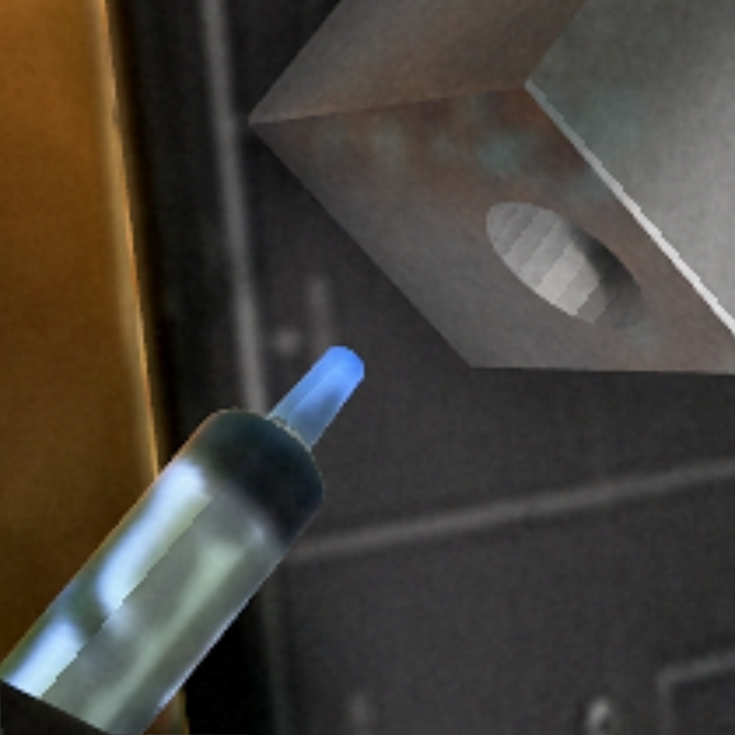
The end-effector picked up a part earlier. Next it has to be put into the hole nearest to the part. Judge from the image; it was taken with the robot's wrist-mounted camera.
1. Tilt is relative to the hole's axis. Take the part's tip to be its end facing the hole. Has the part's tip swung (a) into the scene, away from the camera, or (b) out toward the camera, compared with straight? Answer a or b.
a
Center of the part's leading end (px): x=348, y=359
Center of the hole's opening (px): x=564, y=266
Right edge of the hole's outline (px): x=640, y=322
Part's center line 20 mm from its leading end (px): x=209, y=530
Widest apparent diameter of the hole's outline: 188 px
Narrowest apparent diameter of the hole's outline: 79 px
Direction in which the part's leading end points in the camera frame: [0.57, -0.69, 0.46]
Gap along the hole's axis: 18 mm
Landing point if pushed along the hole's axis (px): x=472, y=196
